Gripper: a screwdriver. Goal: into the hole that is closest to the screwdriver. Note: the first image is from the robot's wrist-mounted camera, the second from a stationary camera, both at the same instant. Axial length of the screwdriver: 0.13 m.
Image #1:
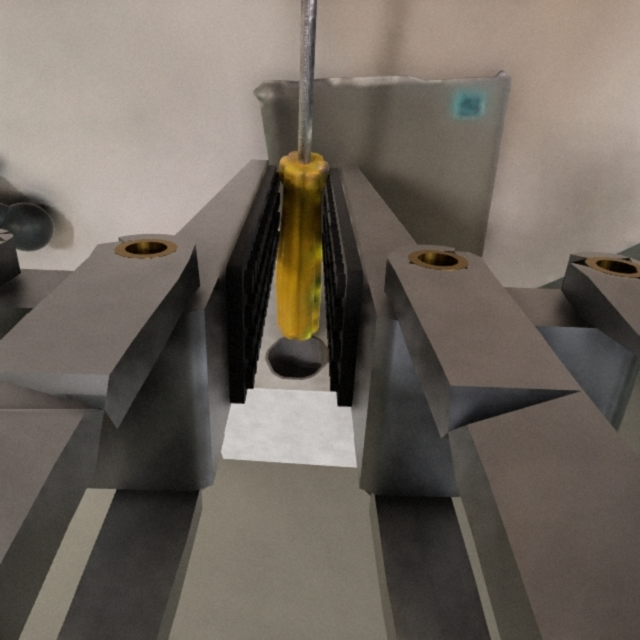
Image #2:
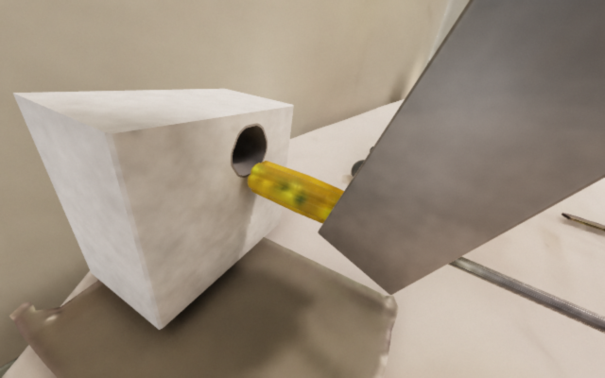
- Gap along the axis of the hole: 2.5 mm
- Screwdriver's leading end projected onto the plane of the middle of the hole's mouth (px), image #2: [251, 173]

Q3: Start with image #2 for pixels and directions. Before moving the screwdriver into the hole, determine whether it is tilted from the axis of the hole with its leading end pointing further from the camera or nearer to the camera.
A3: Further

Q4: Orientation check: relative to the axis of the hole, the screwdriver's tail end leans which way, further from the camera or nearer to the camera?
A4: Nearer
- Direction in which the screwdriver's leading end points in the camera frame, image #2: [-0.82, -0.34, 0.47]
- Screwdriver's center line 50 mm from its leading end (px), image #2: [397, 236]
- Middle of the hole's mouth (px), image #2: [250, 152]

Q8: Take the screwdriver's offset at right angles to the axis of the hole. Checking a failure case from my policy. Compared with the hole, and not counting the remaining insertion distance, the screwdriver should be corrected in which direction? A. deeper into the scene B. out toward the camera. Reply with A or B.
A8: B

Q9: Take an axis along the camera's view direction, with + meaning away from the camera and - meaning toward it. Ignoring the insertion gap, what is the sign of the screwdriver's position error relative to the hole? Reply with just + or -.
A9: +
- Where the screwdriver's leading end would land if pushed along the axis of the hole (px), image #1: [298, 334]
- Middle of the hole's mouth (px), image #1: [297, 355]
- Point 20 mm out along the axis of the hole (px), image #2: [301, 169]
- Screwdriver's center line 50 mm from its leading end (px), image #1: [302, 189]
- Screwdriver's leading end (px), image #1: [298, 329]
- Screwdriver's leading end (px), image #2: [257, 176]
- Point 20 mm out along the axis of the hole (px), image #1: [290, 305]

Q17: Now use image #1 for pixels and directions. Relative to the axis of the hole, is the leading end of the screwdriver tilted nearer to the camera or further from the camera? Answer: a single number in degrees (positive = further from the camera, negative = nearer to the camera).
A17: 4.2

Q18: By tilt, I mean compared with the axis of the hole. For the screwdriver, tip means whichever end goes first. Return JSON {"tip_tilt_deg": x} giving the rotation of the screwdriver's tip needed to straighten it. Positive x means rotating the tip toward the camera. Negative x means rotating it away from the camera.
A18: {"tip_tilt_deg": 4.2}
